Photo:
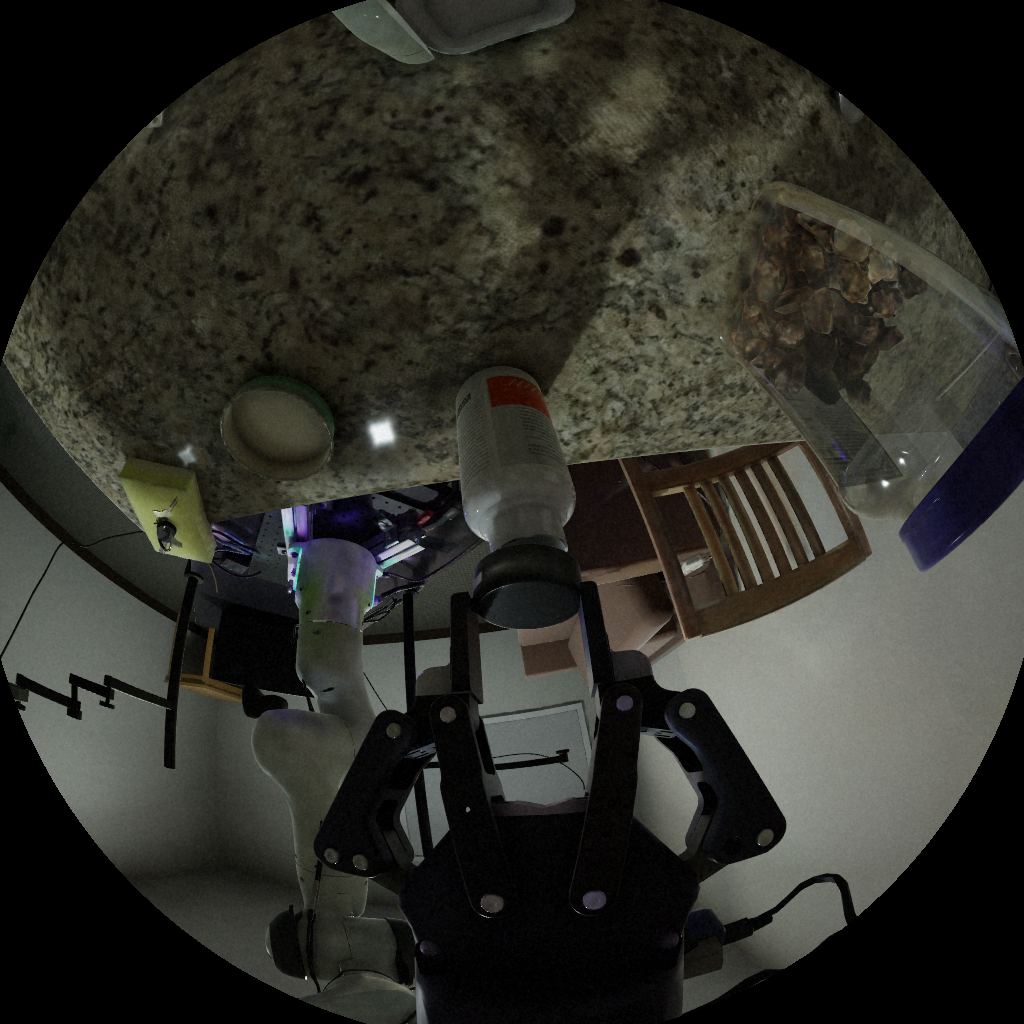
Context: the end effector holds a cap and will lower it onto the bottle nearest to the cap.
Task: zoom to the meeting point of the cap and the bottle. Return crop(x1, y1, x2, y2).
crop(430, 470, 620, 660)
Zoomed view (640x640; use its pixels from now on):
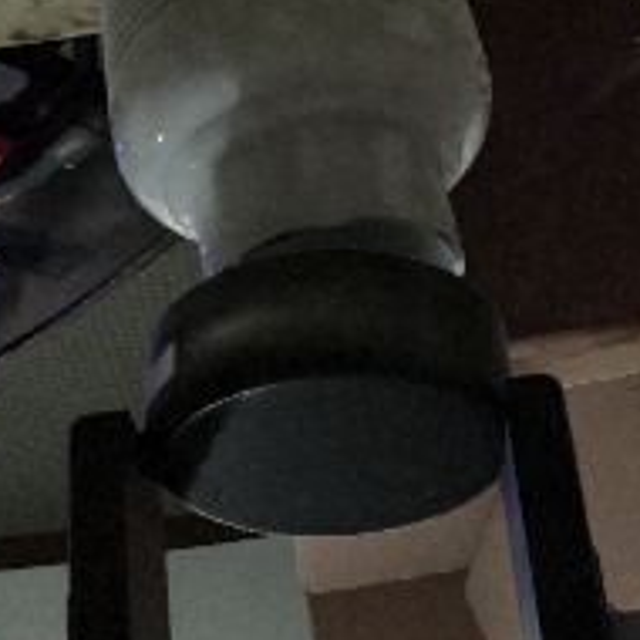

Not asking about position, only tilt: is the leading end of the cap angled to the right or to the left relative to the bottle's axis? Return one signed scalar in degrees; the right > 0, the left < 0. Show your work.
Leading end at (328, 355)
10 mm back along its center line: (331, 432)
If it were straight, that would be at (343, 436)
The difference has a component of 10.9 px to the left
At about 9.23 px/mm, that's 10.9 / 9.23 = 1.2 mm
Its rear end leans asin(1.2 / 10) = 7° that way, so its leading end points to the right
So: 7

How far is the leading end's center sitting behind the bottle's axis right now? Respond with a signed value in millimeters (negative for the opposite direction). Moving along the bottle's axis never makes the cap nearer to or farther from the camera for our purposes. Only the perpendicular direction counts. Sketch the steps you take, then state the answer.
Leading end at (328, 355), bottle at (337, 288)
Gap along the axis ≈ 11.1 mm
Pushed straight on, it lands at (312, 271)
Its miss has a component of 21.8 px toward the viewer
Scale that way ≈ 4.02 px/mm
Offset = 21.8 / 4.02 = 5.4 mm
So: -5.4

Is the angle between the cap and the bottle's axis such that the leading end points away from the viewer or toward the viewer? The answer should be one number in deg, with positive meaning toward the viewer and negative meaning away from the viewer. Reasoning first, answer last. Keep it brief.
If it were straight, the cap would be seen about 65° from end-on
It's seen about 57° from end-on
Its rear end leans 65 - 57 = 8° toward the viewer, so its leading end points away from the viewer
So: -8
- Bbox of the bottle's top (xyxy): [208, 217, 464, 348]
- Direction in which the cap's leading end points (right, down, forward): [-0.01, -0.73, 0.68]
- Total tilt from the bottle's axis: 11°
